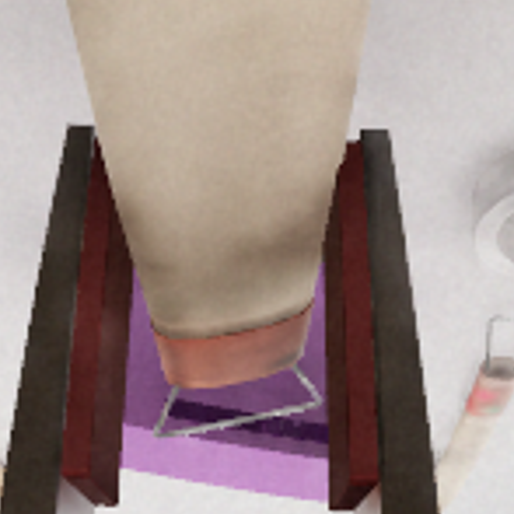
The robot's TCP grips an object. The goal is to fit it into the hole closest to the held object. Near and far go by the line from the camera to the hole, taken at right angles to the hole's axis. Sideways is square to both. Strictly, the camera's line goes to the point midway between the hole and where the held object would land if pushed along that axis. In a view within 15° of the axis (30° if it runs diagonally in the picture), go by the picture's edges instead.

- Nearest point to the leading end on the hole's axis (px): [257, 410]
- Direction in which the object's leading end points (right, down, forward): [-0.01, 0.58, 0.81]
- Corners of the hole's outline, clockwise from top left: [164, 396], [341, 426], [339, 445], [161, 415]
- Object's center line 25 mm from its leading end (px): [237, 395]

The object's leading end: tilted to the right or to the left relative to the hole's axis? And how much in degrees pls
5° right

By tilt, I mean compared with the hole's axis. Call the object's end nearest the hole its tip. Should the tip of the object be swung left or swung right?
It should be swung left.
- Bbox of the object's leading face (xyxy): [154, 403, 320, 438]

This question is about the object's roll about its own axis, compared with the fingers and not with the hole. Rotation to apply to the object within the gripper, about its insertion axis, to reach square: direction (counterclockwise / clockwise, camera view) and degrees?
clockwise, 13°

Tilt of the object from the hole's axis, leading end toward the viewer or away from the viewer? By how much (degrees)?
10° away
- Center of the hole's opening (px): [252, 422]
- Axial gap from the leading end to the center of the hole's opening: 8.2 mm
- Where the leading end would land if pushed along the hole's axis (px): [233, 433]

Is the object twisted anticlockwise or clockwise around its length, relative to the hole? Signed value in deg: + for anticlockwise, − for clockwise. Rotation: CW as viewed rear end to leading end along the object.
+20

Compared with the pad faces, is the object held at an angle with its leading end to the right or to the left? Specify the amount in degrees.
0°

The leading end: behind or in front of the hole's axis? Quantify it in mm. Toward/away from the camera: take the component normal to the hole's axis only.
4.7 mm in front

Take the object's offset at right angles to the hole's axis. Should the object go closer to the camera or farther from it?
Farther
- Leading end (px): [238, 421]
